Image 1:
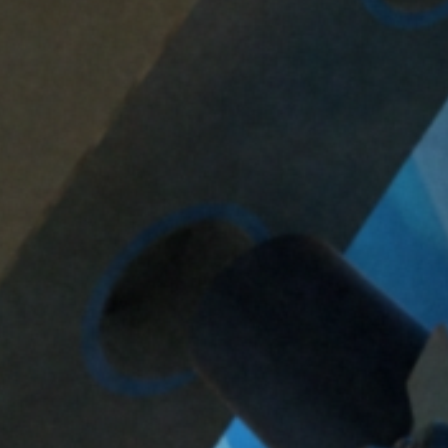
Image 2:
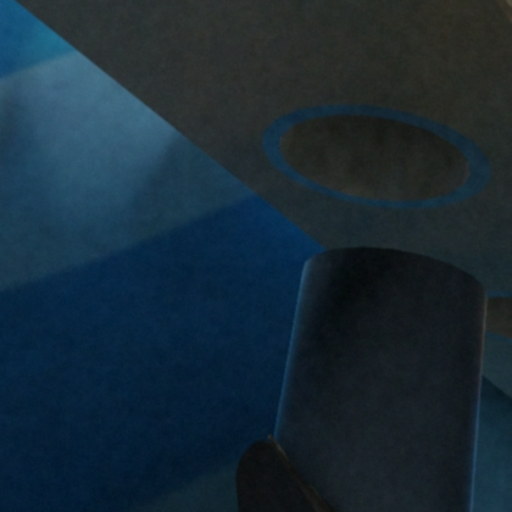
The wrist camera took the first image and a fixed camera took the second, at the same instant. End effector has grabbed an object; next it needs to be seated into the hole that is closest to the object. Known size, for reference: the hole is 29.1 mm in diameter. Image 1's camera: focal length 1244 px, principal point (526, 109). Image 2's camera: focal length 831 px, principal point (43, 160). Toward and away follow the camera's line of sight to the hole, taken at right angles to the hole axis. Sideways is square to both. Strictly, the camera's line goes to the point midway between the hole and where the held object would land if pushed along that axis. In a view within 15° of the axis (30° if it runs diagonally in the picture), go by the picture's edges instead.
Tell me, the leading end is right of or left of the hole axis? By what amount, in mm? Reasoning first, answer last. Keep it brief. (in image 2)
Leading end at (390, 284), hole at (370, 161)
Gap along the axis ≈ 18.4 mm
Pushed straight in, it lands at (408, 181)
Its miss has a component of 41.5 px right
Scale that way ≈ 6.55 px/mm
Offset = 41.5 / 6.55 = 6.3 mm
=> Right, 6.3 mm
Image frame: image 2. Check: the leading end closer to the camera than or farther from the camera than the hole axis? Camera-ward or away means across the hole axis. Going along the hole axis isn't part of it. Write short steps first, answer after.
Image 2: leading end at (390, 284), hole at (370, 161)
Image 1: leading end at (268, 313), hole at (183, 300)
Let g be the gap along the axis, d the offset away from image 2's camera, and s the offset to the right in image 2
s ≈ 6.3 mm
In image 2 it looks 18.7 mm out along the axis: 0.89 g + 0.45 d - 0.01 s = 18.7
In image 1 it looks -6.9 mm across the axis (down is positive): -0.96 d - 0.29 s = -6.9
Solving: g = 18.4 mm, d = 5.3 mm
=> Farther
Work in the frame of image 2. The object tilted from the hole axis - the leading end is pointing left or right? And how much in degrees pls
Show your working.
Leading end at (390, 284)
20 mm back along its center line: (375, 409)
If it were straight, that would be at (369, 409)
The difference has a component of 5.5 px right
At about 7.38 px/mm, that's 5.5 / 7.38 = 0.7 mm
Its back end leans asin(0.7 / 20) = 2° that way, so its leading end points left
=> Left, 2°
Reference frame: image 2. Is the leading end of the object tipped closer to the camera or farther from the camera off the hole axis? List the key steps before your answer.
Leading end at (390, 284)
20 mm back along its center line: (375, 409)
If it were straight, that would be at (369, 409)
The difference has a component of 1.5 px closer to the camera
At about 1.4 px/mm, that's 1.5 / 1.4 = 1.1 mm
Its back end leans asin(1.1 / 20) = 3° that way, so its leading end points farther from the camera
=> Farther
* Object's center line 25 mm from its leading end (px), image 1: (366, 405)
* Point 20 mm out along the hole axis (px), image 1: (256, 366)
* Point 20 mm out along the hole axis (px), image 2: (348, 274)
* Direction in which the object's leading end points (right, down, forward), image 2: [0.29, -0.86, 0.43]
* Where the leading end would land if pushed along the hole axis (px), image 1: (200, 254)
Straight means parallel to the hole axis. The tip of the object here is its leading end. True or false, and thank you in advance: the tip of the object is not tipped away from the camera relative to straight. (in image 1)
False
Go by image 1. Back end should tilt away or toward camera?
away
